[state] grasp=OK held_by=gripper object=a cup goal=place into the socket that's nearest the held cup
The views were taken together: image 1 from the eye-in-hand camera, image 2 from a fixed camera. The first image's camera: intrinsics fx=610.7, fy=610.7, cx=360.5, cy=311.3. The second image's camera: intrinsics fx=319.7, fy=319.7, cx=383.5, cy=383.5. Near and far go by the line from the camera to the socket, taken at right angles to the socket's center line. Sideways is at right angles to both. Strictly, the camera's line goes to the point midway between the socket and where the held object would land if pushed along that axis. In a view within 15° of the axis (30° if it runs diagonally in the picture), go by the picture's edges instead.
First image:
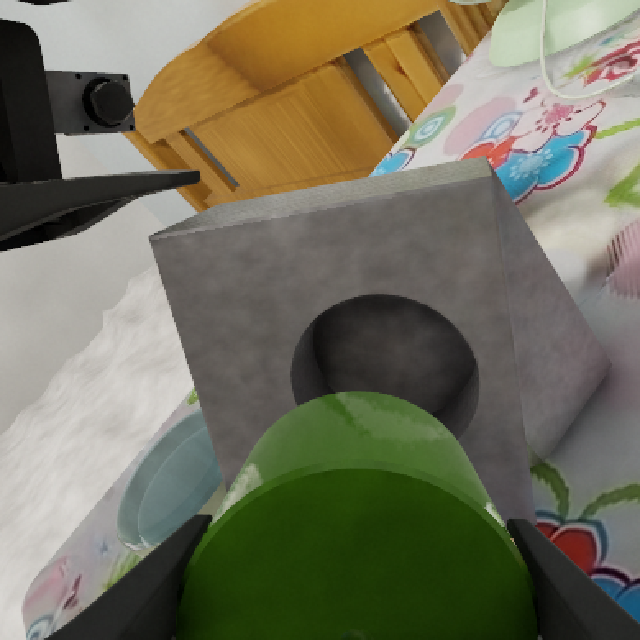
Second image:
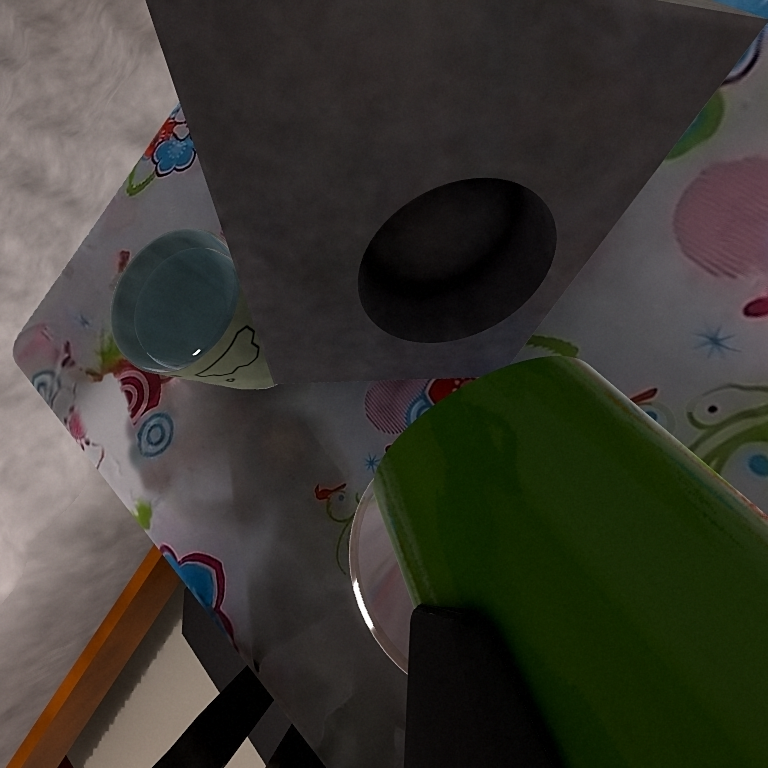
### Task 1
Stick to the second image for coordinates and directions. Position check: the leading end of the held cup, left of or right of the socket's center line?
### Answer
left
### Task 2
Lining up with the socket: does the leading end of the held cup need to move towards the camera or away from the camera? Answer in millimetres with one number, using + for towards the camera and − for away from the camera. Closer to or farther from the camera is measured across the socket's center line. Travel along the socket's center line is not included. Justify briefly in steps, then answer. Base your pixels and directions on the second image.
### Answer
The second image: leading end at (486,451), socket at (454,281)
The first image: leading end at (357,512), socket at (383,384)
Let g be the gap along the axis, d the offset away from the second image's camera, and s the offset to the right in the second image
s ≈ -4.4 mm
In the second image it looks 36.0 mm out along the axis: 0.7 g + 0.72 d + 0.02 s = 36.0
In the first image it looks 2.1 mm across the axis (right is positive): 0.8 d + 0.6 s = 2.1
Solving: g = 45.5 mm, d = 5.9 mm
=> 5.9
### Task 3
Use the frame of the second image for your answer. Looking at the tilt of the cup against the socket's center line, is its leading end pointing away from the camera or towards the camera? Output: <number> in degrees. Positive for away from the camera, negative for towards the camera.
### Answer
7
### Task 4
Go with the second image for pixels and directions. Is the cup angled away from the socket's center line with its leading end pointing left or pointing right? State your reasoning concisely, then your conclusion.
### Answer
Leading end at (486,451)
30 mm back along its center line: (592,608)
If it were straight, that would be at (536,621)
The difference has a component of 58.3 px right
At about 6.66 px/mm, that's 58.3 / 6.66 = 8.8 mm
Its rear end leans asin(8.8 / 30) = 17° that way, so its leading end points left
=> left
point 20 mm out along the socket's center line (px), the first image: (373,420)
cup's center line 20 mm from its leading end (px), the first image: (357,557)
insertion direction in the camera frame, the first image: [0.16, -0.34, 0.93]
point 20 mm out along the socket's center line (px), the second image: (472,337)
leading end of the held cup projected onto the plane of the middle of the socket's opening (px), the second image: (443,301)
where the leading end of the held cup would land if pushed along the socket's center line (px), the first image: (384,408)
